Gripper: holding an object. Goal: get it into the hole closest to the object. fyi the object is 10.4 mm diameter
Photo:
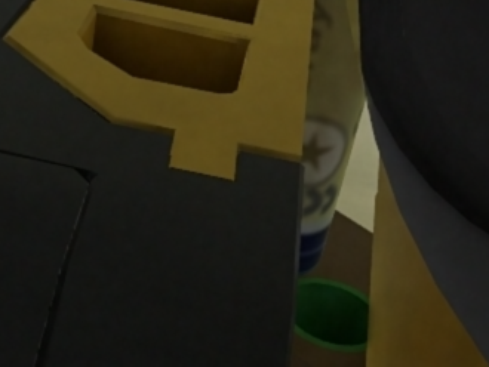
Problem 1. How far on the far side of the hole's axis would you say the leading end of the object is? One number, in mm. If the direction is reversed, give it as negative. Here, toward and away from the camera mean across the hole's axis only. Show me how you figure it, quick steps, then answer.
Leading end at (278, 252), hole at (331, 313)
Gap along the axis ≈ 3.9 mm
Pushed straight in, it lands at (271, 279)
Its miss has a component of 14.3 px farther from the camera
Scale that way ≈ 4.65 px/mm
Offset = 14.3 / 4.65 = 3.1 mm
Final answer: 3.1
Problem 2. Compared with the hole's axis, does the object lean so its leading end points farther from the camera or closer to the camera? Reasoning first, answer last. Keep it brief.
If it were straight, the object would be seen about 58° from end-on
It's seen about 50° from end-on
Its rear end leans 58 - 50 = 8° closer to the camera, so its leading end points farther from the camera
Final answer: Farther
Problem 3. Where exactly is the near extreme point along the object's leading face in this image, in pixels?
(270, 279)
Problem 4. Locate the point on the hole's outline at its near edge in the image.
(325, 341)
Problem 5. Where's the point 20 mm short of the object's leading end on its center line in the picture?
(312, 122)
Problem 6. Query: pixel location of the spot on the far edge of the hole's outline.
(336, 286)
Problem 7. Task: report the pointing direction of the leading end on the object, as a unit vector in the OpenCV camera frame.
[-0.16, 0.88, 0.44]
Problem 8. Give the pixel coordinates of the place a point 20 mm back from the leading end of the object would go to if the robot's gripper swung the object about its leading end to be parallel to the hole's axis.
(313, 109)
